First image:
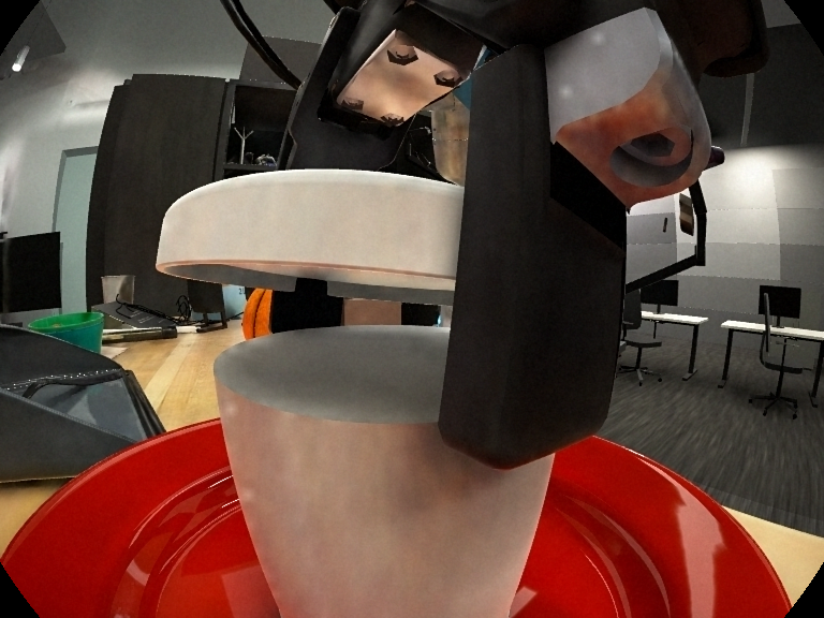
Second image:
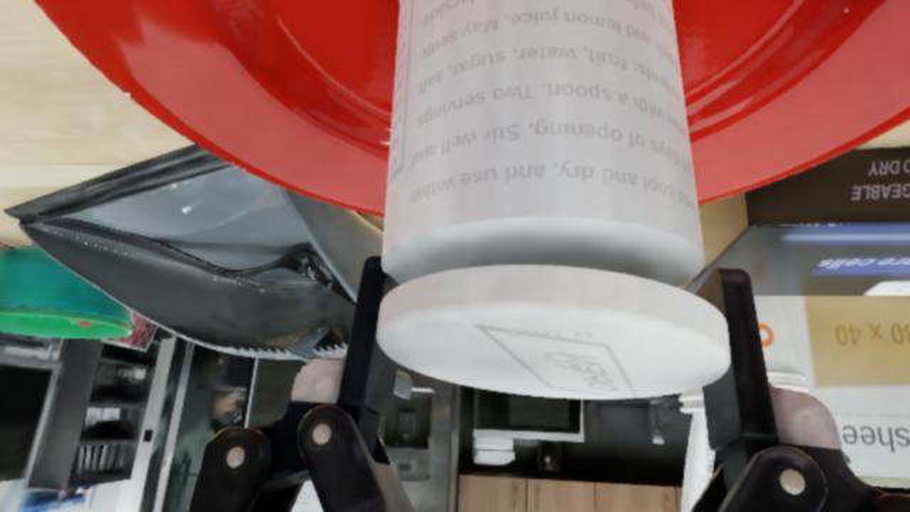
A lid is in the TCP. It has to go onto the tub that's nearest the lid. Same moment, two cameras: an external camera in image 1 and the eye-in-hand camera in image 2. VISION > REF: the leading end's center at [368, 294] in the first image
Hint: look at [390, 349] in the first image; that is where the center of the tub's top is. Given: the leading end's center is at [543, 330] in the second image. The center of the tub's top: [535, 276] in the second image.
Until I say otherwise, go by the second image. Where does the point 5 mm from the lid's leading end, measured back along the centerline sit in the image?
[542, 350]

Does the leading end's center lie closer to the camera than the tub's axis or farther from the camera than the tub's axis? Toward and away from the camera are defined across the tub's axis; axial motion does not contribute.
farther

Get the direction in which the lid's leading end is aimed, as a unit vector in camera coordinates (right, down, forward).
[0.11, -0.90, 0.41]

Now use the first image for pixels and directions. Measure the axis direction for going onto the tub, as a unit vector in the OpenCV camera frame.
[-0.02, 0.99, 0.10]

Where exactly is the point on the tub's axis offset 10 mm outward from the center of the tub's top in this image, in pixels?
[390, 302]

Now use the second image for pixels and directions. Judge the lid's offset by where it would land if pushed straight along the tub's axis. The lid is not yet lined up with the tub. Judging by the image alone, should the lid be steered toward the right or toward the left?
Toward the left

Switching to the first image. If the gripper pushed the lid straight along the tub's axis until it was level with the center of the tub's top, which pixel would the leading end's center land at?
[368, 354]

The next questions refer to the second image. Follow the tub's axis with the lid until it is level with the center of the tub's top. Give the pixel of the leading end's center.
[542, 282]

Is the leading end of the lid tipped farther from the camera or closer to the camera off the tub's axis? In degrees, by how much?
7° farther

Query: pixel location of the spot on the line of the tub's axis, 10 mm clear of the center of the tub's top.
[536, 317]

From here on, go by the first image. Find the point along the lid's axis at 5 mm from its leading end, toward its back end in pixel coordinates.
[371, 269]

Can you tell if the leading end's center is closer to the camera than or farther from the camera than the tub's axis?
closer

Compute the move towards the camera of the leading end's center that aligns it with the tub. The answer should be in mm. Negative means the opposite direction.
-4.3
